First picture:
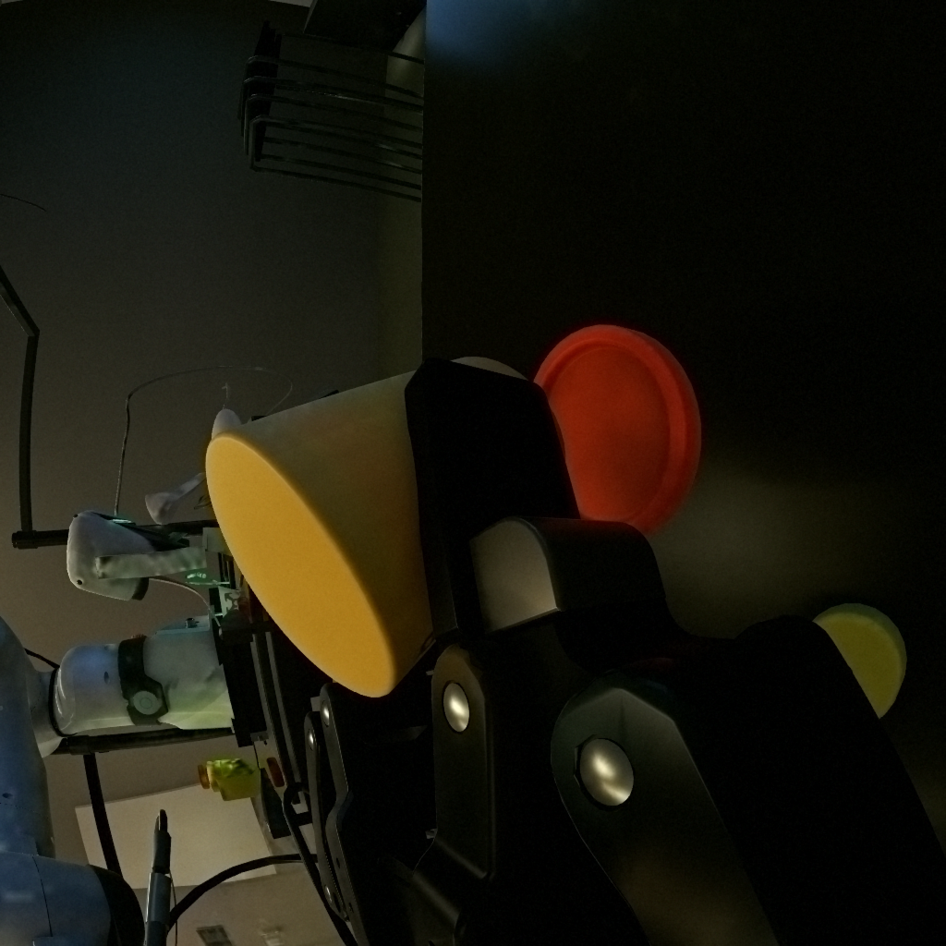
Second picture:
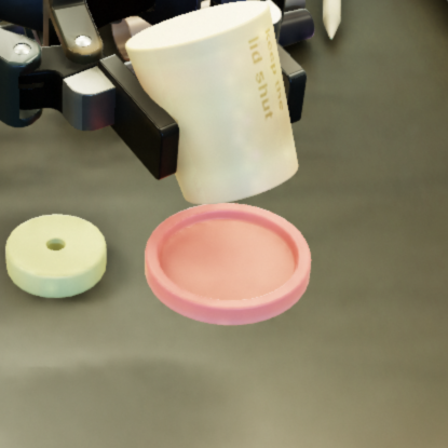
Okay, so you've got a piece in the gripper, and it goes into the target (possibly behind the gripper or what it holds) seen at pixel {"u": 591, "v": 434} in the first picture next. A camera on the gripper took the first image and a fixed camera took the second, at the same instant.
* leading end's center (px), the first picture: (488, 441)
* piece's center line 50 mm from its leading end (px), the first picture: (294, 569)
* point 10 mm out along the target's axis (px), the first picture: (561, 434)
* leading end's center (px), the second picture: (241, 182)
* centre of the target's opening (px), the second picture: (228, 253)
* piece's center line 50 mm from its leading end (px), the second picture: (198, 31)
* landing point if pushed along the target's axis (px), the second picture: (237, 250)
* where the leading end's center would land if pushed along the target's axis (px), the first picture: (581, 440)
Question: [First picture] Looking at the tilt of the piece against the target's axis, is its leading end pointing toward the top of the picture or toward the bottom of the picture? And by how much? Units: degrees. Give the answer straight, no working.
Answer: up, 21.3°
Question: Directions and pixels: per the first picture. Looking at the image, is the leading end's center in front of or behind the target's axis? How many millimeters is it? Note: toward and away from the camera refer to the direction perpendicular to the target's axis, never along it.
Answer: behind, 3.3 mm
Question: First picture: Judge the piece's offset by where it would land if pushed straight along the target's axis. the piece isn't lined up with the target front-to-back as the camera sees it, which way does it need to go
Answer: forward, toward the camera
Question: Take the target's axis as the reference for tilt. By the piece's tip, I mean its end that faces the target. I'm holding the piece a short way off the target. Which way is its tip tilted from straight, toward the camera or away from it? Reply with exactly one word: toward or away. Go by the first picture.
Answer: away
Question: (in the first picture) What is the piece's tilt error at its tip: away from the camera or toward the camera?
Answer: The tip is off by 17.0° away from the camera.
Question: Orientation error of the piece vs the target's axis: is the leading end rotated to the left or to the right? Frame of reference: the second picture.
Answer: right
